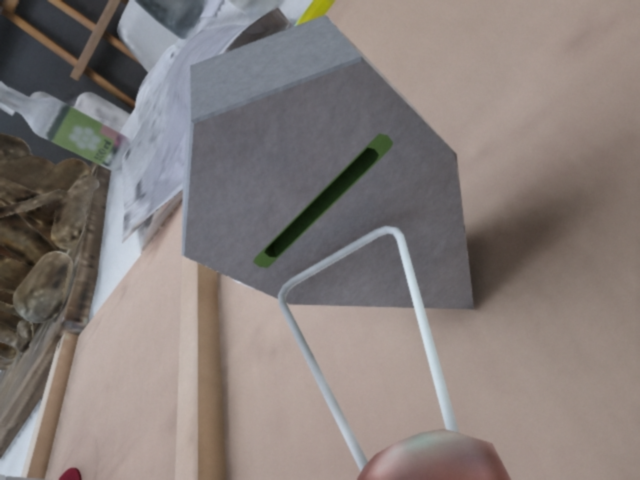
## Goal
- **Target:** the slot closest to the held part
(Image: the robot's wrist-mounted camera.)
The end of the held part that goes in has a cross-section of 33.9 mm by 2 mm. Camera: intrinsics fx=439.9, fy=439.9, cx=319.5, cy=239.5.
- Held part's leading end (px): [334, 254]
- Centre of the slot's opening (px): [318, 206]
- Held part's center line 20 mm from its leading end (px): [356, 317]
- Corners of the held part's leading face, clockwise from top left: [281, 281], [385, 221], [388, 226], [285, 285]
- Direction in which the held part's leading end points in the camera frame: [-0.22, -0.63, 0.74]
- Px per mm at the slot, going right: 4.4
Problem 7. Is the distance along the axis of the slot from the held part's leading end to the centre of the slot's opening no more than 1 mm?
No
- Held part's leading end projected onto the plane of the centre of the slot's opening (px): [331, 246]
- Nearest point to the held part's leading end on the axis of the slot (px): [321, 214]
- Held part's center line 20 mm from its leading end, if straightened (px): [357, 317]
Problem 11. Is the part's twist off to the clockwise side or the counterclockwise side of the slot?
clockwise
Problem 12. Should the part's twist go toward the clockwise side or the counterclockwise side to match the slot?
counterclockwise
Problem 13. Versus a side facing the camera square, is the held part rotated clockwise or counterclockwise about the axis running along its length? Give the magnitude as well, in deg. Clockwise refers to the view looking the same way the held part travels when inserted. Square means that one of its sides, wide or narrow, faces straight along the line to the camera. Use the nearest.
13.5° counterclockwise
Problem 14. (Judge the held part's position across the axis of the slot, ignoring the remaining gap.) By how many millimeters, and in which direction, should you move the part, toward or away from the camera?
13 mm toward the camera
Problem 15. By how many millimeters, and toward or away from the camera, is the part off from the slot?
13 mm away from the camera.
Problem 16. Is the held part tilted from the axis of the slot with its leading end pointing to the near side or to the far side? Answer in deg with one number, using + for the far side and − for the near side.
0.8
